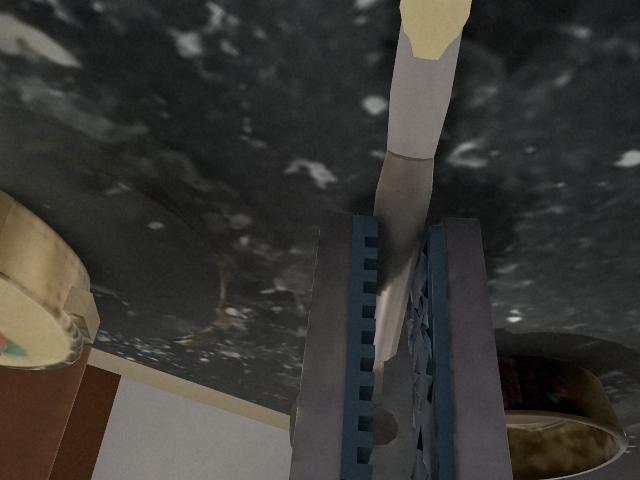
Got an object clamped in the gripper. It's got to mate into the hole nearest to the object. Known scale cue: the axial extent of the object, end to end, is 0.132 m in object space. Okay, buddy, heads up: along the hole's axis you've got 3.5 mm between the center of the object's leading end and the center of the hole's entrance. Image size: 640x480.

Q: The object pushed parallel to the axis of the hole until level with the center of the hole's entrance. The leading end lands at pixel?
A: [369, 395]

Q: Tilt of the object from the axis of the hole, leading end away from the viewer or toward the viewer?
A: toward

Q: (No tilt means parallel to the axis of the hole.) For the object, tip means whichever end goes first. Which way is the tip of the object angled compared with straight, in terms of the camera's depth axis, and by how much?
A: Toward the camera, 4°

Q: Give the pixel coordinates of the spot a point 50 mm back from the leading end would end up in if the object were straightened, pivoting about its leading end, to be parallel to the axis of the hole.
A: [394, 290]

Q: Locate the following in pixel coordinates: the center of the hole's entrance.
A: [377, 426]

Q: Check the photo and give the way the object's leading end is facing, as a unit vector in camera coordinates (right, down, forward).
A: [-0.01, 0.64, 0.76]

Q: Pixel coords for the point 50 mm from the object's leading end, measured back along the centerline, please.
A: [390, 273]

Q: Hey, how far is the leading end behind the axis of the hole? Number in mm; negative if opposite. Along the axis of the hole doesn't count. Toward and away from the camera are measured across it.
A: 7.1

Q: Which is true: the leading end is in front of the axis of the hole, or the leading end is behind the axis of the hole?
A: behind

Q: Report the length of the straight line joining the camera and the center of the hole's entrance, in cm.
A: 15.1 cm

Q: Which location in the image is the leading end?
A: [370, 390]
